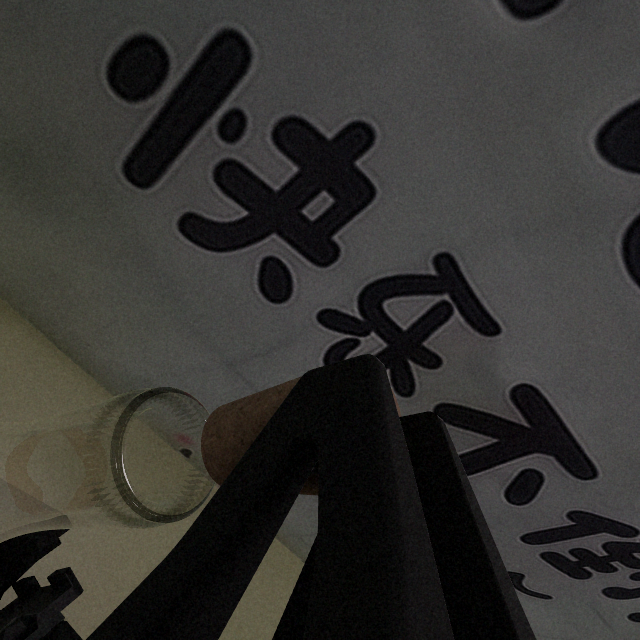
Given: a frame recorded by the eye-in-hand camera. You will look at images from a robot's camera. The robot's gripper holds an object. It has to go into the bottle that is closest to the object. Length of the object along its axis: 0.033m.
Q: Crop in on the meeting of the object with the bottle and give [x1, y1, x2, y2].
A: [100, 320, 300, 520]
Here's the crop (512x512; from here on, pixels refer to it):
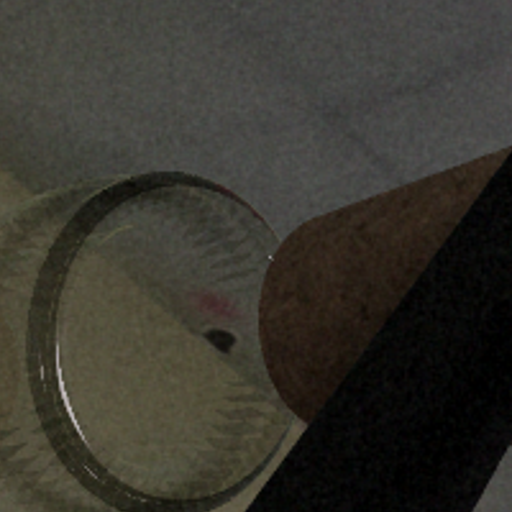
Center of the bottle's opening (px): [190, 337]
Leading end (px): [335, 323]
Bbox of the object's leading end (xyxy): [250, 215, 411, 436]
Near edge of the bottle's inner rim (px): [70, 356]
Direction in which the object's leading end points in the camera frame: [-0.78, 0.24, 0.58]
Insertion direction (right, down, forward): [-0.78, 0.24, 0.57]
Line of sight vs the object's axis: 42.9 degrees

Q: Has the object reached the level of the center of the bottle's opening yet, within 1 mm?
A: No
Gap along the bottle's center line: 13.1 mm
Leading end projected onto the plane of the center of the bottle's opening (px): [227, 340]
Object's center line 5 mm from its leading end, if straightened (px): [381, 316]

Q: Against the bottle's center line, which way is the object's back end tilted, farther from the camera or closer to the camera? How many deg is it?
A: Closer, 0.3 degrees

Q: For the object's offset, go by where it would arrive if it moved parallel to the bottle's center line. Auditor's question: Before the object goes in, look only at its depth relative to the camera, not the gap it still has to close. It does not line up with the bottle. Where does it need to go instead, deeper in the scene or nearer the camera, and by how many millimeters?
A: Nearer the camera, 3.7 mm

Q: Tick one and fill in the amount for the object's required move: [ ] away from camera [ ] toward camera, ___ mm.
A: Toward camera, 3.7 mm

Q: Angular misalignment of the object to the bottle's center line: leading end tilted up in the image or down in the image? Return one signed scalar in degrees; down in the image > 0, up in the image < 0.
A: -0.4
